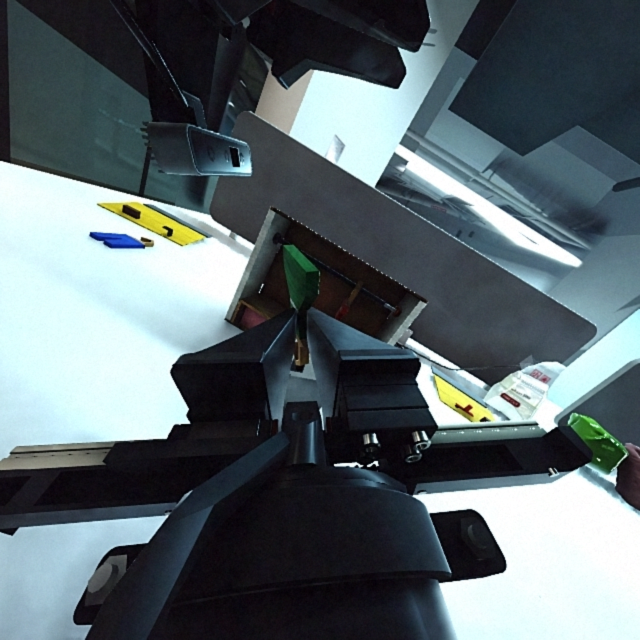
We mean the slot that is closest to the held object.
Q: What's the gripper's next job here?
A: Roll the held object 33 deg clockwise, as seen from its back end. Move the held object 11.2 mm away from the camera. Then slide it straight in.

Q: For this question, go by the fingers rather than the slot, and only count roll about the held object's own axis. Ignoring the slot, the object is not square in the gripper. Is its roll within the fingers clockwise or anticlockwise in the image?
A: Anticlockwise

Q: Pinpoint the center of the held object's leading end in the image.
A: (300, 364)

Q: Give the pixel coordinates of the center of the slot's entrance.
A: (300, 359)

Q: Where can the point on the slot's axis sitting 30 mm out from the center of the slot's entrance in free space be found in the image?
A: (299, 330)

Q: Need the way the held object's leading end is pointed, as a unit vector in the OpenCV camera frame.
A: [-0.05, 0.81, 0.58]

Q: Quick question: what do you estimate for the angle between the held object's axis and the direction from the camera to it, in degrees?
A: 42 deg

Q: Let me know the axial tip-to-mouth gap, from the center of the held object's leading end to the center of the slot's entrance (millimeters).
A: 5.8 mm

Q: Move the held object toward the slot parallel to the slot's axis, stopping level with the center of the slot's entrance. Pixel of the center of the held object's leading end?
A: (300, 369)
